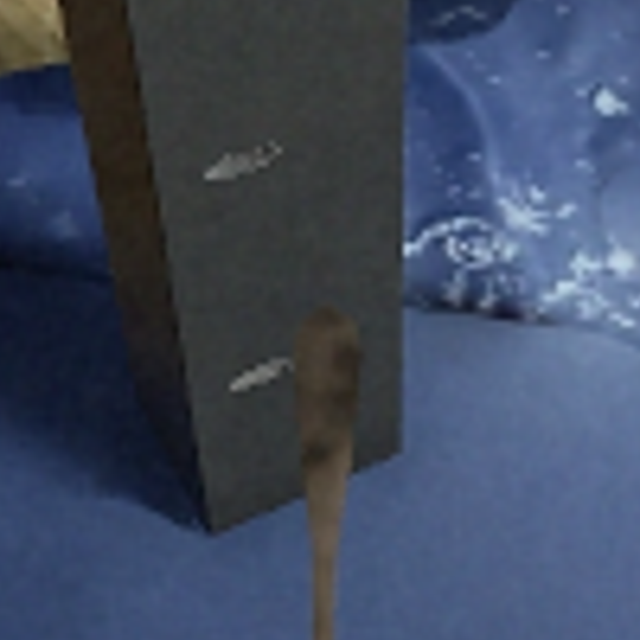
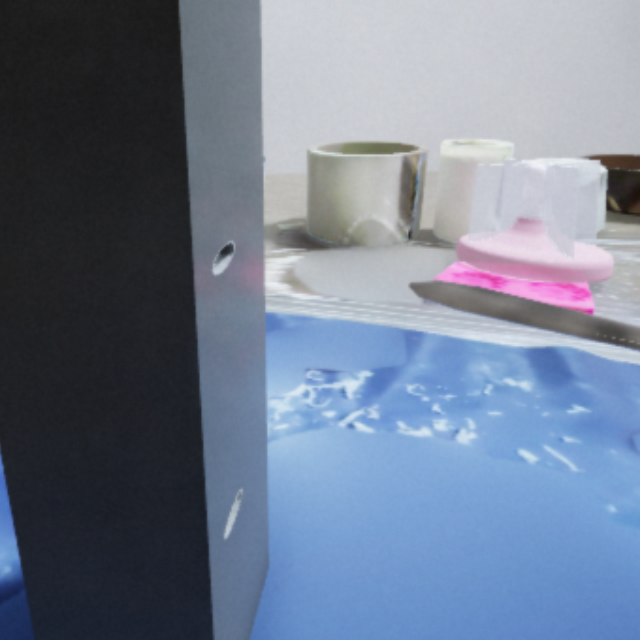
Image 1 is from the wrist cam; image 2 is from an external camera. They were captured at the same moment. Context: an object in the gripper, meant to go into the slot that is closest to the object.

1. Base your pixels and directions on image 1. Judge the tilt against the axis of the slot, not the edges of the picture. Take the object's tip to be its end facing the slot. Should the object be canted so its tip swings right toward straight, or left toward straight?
Left
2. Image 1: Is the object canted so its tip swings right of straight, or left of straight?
Right
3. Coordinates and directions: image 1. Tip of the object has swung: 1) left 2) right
2
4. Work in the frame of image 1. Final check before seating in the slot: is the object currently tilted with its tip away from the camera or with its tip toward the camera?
It is tilted with its tip 10° away from the camera.
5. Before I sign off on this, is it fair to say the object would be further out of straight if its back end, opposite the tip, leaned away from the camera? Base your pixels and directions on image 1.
No
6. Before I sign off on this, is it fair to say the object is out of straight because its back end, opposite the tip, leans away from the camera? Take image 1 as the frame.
No
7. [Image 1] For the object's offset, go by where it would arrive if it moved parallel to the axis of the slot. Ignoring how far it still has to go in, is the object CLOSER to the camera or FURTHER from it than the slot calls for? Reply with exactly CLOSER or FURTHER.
FURTHER
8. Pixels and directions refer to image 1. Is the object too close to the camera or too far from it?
Too far
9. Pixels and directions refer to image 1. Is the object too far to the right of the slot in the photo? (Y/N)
N
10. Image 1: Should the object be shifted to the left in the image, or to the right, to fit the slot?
It should be shifted to the right.
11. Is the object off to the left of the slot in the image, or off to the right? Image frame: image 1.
It's off to the left.
